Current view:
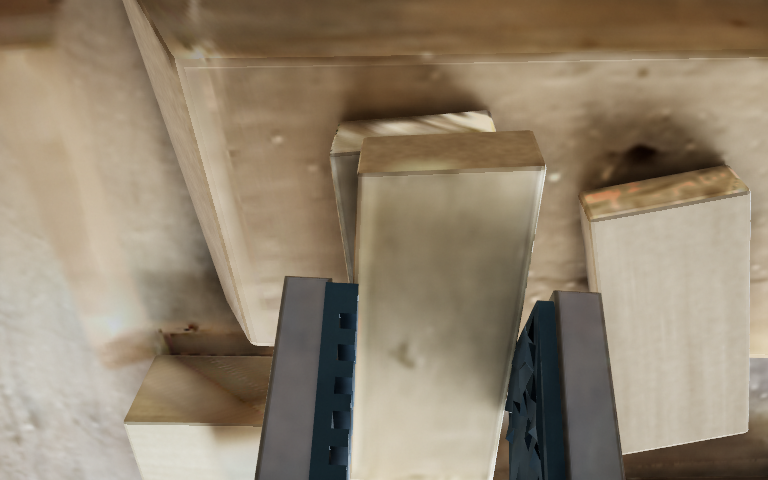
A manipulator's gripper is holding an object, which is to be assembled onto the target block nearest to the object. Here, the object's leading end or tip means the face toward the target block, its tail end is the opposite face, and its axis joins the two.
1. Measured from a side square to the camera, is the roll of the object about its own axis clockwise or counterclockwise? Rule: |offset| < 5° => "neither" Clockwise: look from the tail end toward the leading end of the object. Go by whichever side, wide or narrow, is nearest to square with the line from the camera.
clockwise
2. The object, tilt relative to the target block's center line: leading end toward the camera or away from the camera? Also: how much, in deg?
toward, 2°
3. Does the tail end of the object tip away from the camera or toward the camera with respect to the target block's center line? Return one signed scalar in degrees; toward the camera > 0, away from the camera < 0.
-2
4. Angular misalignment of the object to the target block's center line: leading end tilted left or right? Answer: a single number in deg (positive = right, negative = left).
0
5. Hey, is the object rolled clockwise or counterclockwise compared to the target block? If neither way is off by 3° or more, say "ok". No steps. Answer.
clockwise
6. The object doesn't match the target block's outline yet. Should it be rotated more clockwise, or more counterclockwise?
It should be rotated more counterclockwise.
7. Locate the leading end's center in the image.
(431, 292)
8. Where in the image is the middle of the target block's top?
(427, 280)
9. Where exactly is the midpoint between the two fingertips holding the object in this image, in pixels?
(435, 327)
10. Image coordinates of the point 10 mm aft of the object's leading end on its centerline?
(433, 331)
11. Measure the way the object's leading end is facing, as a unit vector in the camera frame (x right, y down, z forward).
[0.03, -0.47, 0.88]
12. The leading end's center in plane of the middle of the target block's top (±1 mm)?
no
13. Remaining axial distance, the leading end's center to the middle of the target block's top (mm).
4 mm
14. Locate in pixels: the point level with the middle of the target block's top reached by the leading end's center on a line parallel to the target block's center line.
(430, 281)
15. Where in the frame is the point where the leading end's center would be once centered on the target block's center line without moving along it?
(427, 292)
